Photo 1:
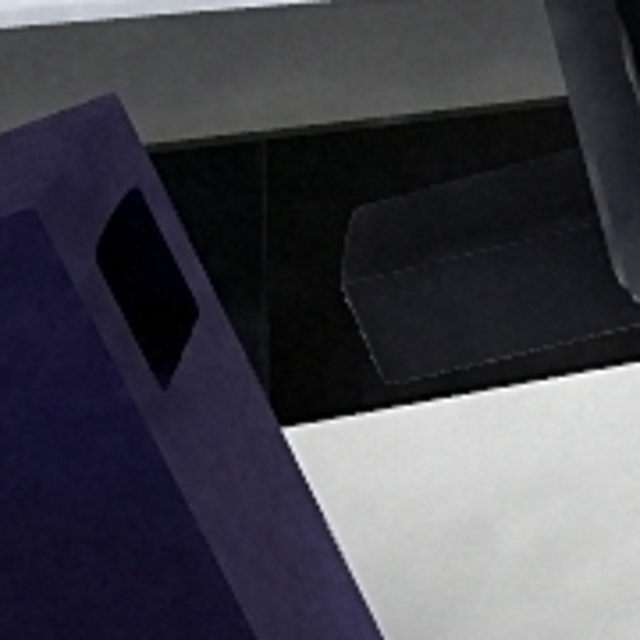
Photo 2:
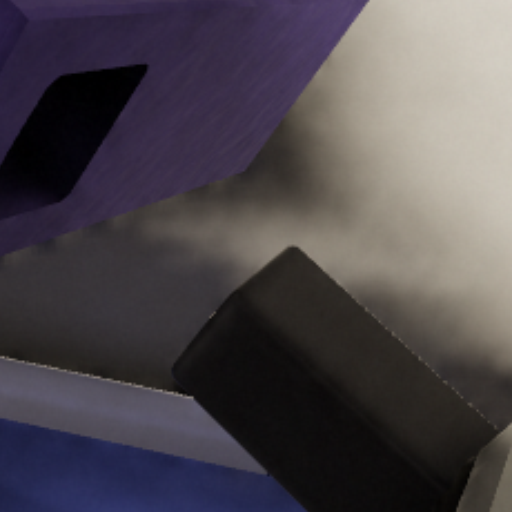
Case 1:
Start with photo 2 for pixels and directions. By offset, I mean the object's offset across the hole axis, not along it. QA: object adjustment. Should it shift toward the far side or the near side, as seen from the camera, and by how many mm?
Near side, 5.4 mm
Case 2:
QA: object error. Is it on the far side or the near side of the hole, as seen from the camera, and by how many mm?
Far side, 5.4 mm
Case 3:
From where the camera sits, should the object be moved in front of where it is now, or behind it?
in front
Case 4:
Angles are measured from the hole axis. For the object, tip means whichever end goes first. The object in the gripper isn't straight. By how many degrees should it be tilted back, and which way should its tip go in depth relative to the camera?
5°, tip away from the camera
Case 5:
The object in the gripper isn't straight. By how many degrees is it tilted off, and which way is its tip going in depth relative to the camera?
5°, tip toward the camera
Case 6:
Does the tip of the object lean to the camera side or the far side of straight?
It leans to the camera side, by 5°.
